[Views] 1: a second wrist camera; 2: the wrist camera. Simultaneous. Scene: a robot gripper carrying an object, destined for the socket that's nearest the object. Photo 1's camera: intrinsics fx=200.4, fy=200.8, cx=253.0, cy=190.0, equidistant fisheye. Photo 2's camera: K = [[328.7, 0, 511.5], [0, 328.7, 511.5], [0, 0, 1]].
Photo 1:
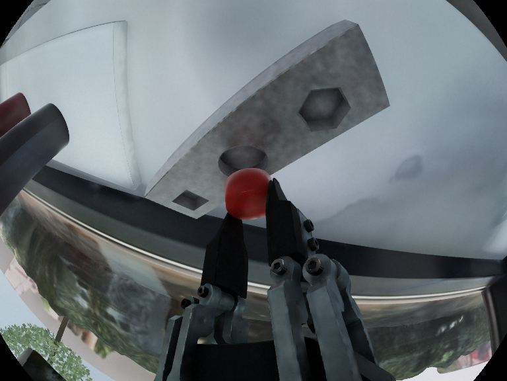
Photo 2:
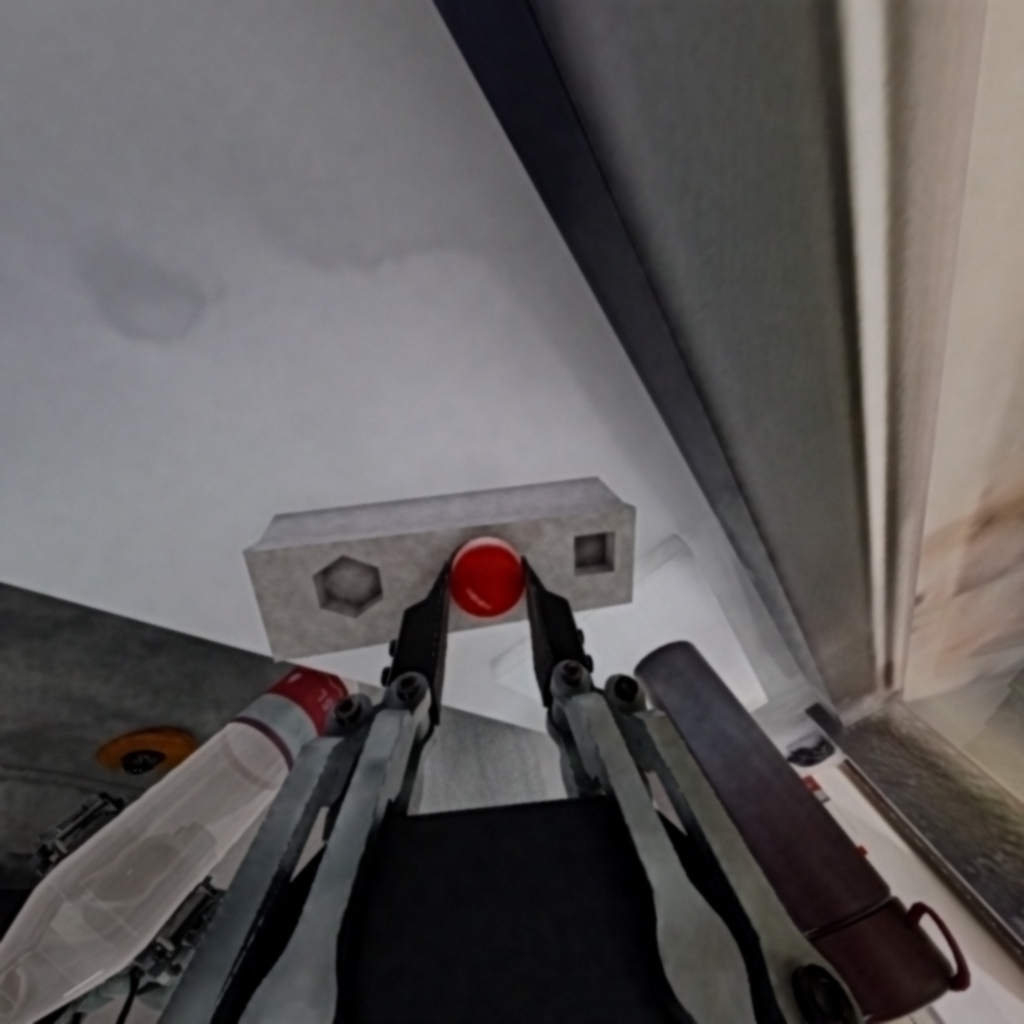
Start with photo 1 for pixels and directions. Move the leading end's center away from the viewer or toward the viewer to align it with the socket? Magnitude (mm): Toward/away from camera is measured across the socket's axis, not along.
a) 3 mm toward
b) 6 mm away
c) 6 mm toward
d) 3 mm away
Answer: c
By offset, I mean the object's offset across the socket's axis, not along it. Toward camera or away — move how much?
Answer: 6 mm toward the camera.
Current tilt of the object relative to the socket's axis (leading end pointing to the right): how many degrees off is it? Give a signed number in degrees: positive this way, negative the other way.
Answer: -5
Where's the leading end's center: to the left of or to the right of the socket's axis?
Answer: right
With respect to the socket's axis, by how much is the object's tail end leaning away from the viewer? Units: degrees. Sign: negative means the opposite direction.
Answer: -3
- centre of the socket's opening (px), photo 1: (243, 163)
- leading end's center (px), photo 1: (248, 185)
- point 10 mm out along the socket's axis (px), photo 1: (244, 175)
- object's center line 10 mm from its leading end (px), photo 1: (250, 197)
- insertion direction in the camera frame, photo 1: [-0.08, -0.81, 0.57]
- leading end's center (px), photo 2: (486, 569)
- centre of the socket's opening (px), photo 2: (479, 569)
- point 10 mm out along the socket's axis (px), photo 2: (482, 578)
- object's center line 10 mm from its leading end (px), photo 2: (487, 578)
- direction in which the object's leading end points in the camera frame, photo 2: [-0.10, -0.24, 0.97]
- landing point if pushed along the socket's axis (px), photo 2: (483, 558)
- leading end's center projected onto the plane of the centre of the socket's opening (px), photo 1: (246, 169)
